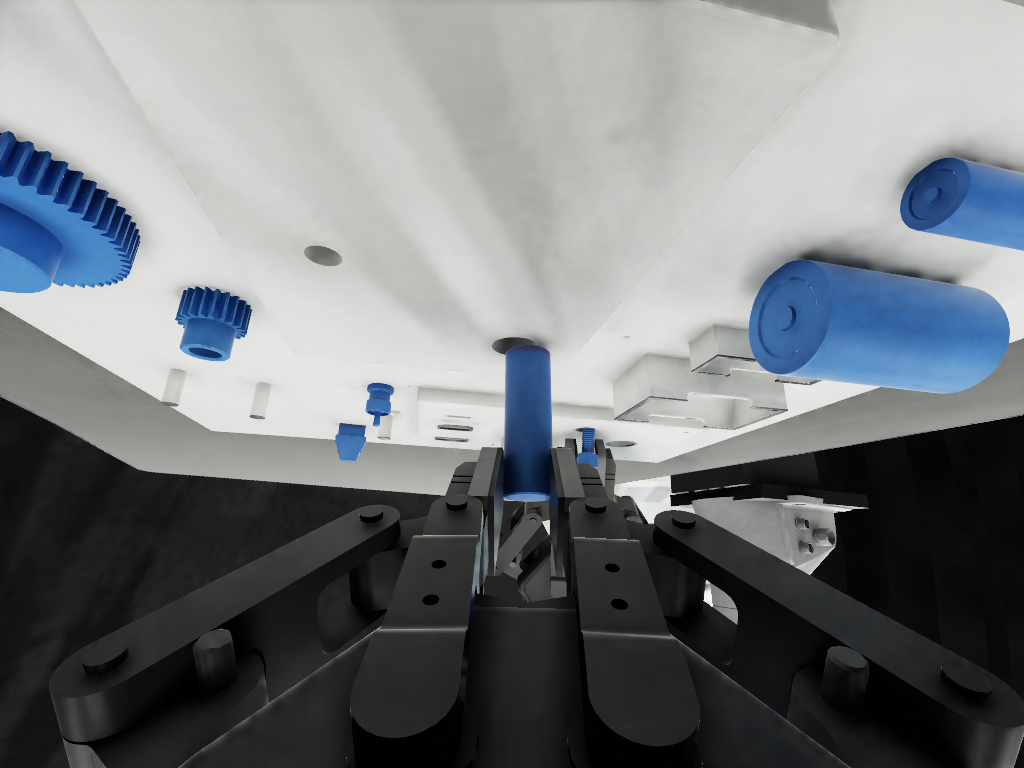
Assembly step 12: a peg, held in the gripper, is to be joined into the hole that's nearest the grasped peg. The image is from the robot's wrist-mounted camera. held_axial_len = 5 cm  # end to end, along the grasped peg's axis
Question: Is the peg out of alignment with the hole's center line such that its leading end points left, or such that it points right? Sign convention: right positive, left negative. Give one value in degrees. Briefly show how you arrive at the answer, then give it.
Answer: Leading end at [527, 353]
50 mm back along its center line: [527, 497]
If it were straight, that would be at [524, 498]
The difference has a component of 3.1 px right
At about 3.14 px/mm, that's 3.1 / 3.14 = 1.0 mm
Its tail end leans asin(1.0 / 50) = 1° that way, so its leading end points left
Final answer: -1

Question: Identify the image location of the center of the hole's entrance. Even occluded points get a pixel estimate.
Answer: [515, 347]

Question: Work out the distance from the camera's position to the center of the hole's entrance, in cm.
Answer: 17.5 cm

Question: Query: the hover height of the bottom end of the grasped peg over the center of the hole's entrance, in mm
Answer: 2.7 mm

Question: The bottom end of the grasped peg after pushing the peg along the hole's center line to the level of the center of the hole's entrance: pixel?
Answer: [528, 346]

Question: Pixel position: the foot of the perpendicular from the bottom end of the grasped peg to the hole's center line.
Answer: [515, 354]
